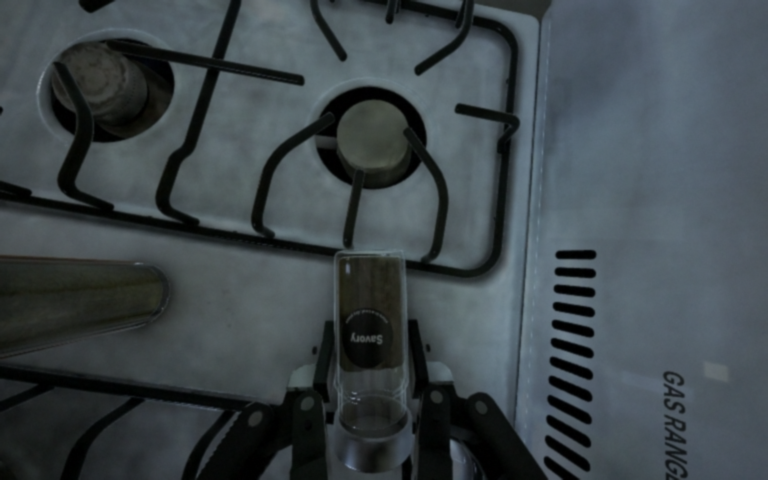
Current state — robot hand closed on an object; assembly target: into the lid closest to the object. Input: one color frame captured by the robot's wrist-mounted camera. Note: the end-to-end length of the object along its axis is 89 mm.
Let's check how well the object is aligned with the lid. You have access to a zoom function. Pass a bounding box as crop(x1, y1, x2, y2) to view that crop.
crop(190, 210, 460, 480)
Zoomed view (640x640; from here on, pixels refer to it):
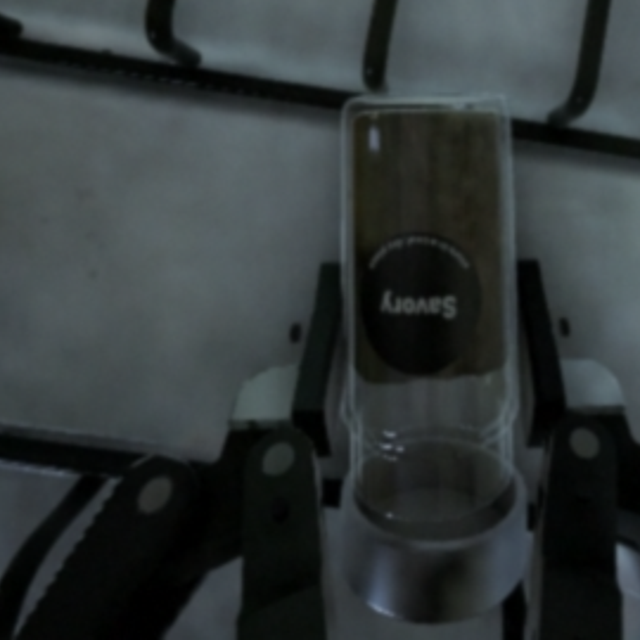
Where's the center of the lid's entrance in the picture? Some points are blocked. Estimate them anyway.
x=435, y=482
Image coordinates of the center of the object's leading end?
x=432, y=465
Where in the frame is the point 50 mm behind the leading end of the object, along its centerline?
x=429, y=252
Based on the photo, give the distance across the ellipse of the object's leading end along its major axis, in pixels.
162 px
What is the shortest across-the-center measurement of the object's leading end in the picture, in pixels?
99 px
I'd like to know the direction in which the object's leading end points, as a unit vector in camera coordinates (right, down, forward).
[0.02, 0.99, -0.12]
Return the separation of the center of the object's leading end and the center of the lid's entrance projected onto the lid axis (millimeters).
4.8 mm
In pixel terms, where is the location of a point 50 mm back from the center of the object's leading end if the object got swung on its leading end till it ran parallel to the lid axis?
x=441, y=251
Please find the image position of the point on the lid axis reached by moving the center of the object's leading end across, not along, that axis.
x=435, y=461
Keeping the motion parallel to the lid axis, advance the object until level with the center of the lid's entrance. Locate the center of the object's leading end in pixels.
x=431, y=486
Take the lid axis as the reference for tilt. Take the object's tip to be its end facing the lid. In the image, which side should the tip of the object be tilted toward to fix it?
Left
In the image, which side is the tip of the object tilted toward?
Right
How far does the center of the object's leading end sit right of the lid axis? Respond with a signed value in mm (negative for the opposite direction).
-0.8
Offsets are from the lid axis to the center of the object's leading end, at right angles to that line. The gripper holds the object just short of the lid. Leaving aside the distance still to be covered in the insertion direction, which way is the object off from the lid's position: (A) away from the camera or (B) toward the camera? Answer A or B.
B
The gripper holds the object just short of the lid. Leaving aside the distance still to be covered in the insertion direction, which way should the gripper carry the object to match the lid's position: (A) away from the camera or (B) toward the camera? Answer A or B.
A
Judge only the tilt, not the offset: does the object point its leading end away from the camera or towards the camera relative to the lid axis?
away
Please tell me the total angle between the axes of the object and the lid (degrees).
4°
